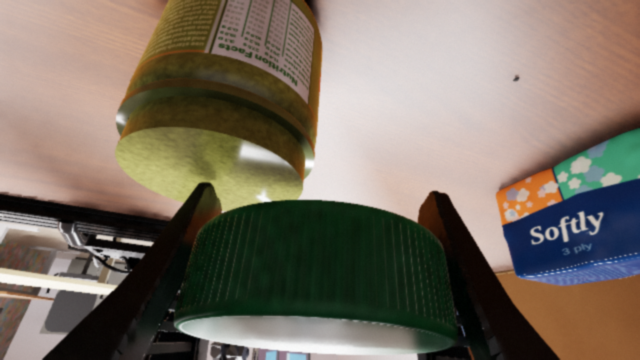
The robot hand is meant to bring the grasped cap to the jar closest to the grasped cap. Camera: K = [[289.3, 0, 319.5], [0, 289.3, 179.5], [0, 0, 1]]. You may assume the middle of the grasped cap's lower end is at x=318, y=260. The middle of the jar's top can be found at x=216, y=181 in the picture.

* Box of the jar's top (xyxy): [114, 128, 303, 213]
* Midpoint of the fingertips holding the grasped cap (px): x=321, y=198
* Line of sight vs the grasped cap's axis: 70.3°
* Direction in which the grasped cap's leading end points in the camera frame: [0.05, -0.82, 0.58]
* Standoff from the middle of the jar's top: 24.7 mm
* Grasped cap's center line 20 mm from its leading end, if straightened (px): x=313, y=340
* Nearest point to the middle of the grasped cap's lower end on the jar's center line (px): x=197, y=255
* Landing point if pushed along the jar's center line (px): x=323, y=182

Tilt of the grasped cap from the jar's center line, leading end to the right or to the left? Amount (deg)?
Right, 1.4°

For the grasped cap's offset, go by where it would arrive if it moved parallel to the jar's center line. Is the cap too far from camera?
No

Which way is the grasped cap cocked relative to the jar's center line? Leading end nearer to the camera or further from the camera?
Further

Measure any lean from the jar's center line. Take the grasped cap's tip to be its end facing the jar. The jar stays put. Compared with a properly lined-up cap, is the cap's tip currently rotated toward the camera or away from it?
The tip is rotated 8.0° away from the camera.
